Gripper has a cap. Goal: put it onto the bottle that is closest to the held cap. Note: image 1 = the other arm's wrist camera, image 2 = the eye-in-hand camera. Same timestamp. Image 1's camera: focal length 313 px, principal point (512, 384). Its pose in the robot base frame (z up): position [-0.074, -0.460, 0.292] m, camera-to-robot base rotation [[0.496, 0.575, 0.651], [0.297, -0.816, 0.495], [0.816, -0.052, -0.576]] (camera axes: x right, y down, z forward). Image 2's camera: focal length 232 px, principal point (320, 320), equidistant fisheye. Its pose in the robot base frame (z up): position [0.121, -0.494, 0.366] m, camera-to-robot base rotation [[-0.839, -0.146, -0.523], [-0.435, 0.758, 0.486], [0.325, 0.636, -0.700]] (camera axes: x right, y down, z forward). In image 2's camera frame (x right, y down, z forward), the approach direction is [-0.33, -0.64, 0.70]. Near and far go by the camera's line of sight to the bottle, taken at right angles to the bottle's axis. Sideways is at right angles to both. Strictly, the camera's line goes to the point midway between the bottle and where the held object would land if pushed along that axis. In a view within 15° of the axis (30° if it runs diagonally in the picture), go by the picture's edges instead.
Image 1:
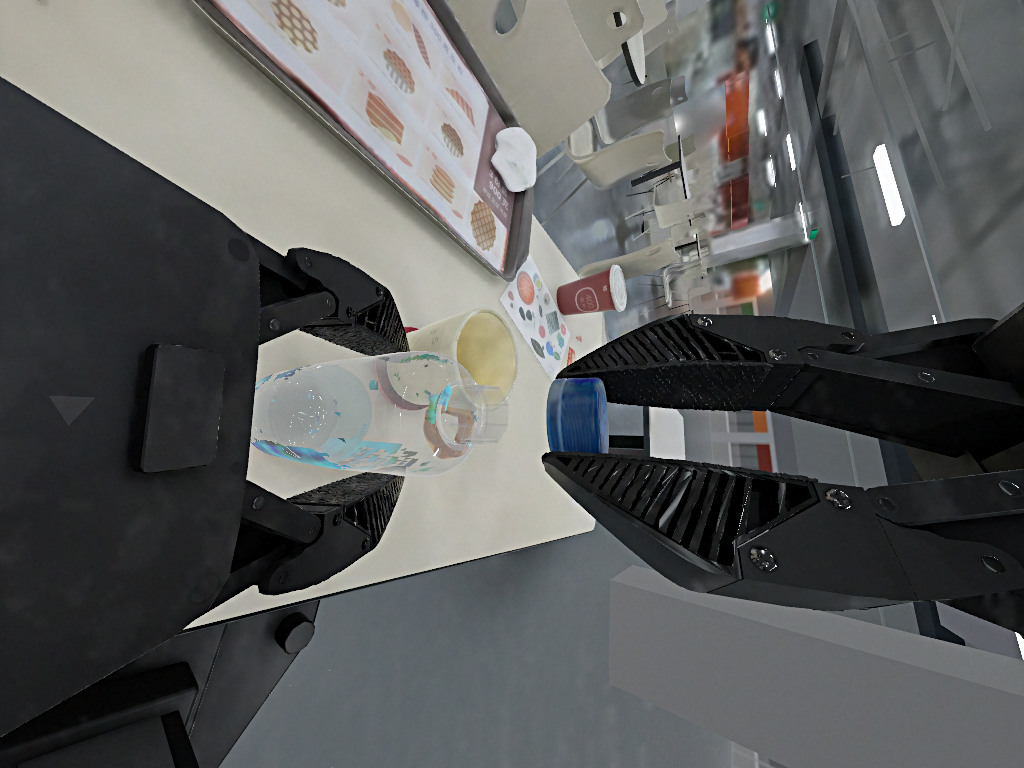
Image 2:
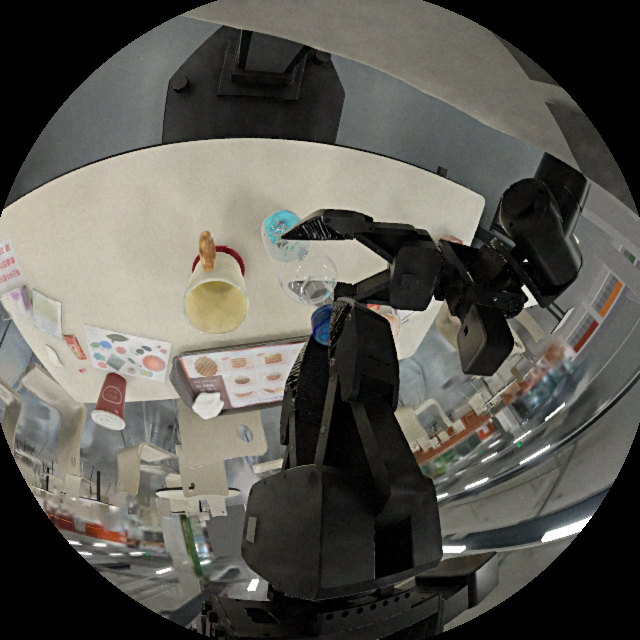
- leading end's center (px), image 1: (558, 421)
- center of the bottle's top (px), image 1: (491, 414)
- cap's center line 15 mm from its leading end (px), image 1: (599, 420)
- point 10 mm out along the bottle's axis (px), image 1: (511, 414)
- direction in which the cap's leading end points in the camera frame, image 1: [-0.92, 0.06, 0.38]
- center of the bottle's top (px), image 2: (321, 298)
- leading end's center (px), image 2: (329, 318)
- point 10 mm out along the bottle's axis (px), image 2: (325, 305)
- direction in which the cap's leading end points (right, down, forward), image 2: [-0.11, -0.70, 0.71]
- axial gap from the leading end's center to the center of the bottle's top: 29.1 mm
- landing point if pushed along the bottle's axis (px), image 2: (318, 297)
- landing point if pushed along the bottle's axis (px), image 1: (496, 420)
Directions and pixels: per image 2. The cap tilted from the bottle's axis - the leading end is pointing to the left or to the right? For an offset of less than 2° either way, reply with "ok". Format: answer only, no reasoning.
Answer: right
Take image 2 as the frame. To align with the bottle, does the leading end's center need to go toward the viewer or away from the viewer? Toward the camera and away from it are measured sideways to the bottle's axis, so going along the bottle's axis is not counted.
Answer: away
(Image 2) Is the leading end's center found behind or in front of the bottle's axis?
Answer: in front
